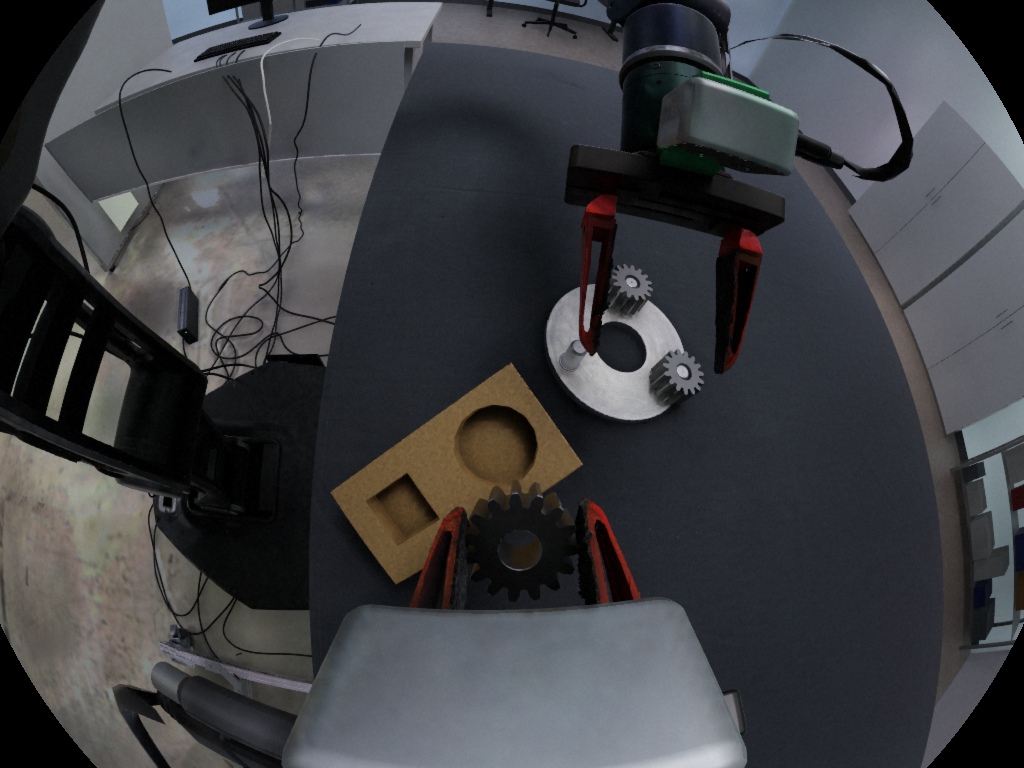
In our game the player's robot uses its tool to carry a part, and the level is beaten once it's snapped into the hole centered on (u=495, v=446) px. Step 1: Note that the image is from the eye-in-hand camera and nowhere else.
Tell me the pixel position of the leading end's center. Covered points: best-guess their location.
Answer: [520, 529]
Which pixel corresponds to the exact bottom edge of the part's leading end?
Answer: [519, 576]
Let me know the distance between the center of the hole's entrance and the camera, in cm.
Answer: 20.2 cm
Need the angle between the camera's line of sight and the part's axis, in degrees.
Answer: 17°
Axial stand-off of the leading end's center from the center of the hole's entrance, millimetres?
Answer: Unclear when looking along the axis: about 28 to 49 mm. A look from the side would help.
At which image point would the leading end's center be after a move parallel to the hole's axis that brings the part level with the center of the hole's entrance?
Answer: [520, 503]
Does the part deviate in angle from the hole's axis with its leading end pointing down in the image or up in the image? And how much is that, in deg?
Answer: Down, 1°
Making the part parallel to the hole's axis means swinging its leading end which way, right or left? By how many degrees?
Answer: Right, 1°
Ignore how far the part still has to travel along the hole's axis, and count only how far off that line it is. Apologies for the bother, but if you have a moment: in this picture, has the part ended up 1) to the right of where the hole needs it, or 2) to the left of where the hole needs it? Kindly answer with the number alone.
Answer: 1
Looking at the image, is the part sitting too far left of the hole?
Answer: No
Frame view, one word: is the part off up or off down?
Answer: down
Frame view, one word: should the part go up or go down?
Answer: up
